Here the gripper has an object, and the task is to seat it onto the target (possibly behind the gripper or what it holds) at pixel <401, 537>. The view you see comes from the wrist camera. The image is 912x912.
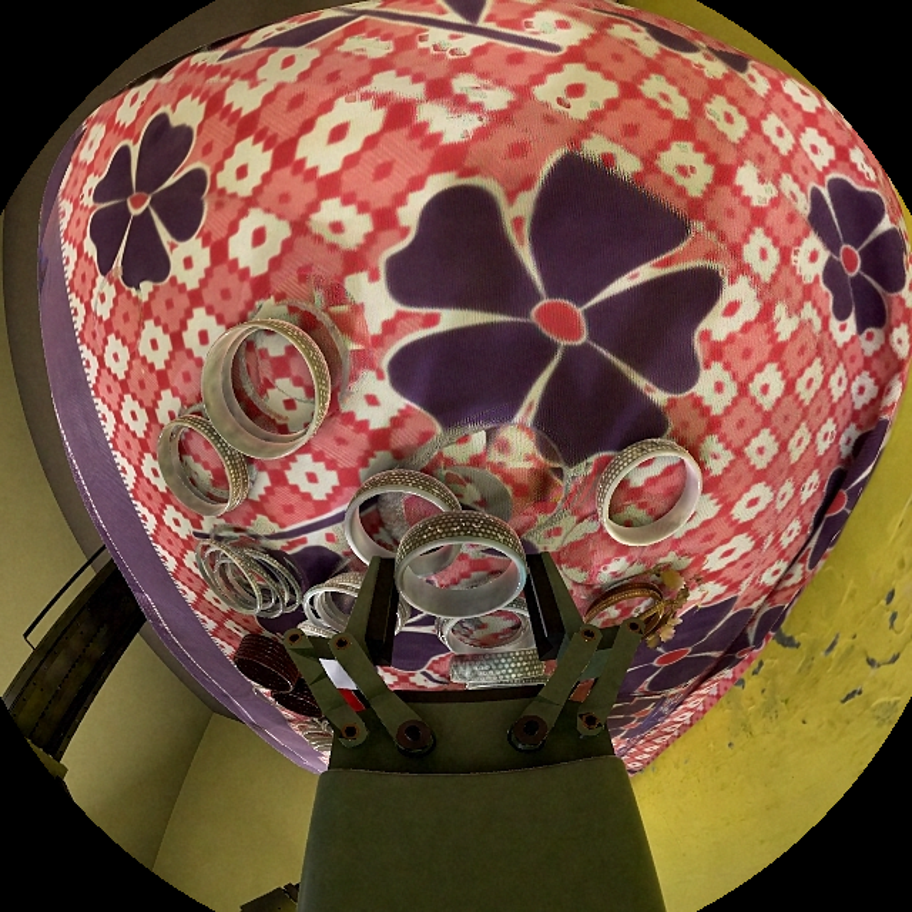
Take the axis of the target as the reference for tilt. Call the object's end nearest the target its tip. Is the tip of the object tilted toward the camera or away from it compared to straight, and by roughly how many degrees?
Toward the camera, 5°
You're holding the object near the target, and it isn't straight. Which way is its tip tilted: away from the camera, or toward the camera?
toward
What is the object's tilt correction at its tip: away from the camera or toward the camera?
The tip needs 5° away from the camera.
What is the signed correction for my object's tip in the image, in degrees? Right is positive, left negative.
5°
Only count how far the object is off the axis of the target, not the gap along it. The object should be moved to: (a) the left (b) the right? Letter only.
a
